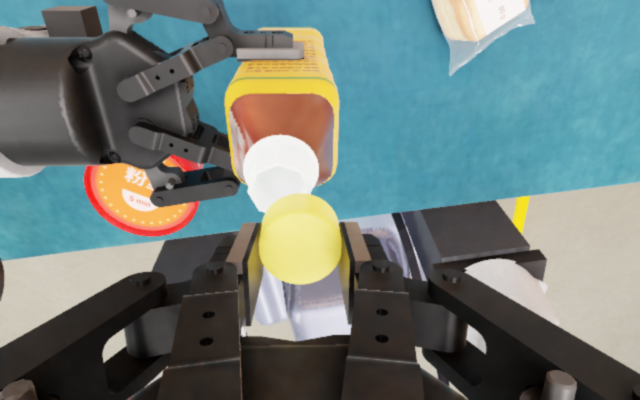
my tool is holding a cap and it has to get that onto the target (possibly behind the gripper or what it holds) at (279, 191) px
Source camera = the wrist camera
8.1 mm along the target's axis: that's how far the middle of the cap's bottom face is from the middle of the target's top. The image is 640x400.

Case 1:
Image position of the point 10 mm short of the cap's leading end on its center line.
[300, 240]

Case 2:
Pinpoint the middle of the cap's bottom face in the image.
[300, 229]

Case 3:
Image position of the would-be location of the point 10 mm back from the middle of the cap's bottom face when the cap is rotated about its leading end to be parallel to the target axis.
[300, 244]

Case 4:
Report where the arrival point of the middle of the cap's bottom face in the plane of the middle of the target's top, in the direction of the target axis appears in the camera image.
[300, 217]

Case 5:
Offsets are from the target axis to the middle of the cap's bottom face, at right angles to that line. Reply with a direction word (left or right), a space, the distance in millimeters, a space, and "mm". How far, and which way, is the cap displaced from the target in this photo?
right 9 mm

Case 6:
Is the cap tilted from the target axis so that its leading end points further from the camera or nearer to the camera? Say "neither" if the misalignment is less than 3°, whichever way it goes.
further

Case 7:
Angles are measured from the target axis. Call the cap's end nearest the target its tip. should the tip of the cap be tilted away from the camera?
no

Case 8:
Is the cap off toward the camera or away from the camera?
away from the camera

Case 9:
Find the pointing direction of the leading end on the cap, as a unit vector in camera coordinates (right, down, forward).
[-0.05, -0.37, 0.93]

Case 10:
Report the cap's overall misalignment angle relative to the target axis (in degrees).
10°
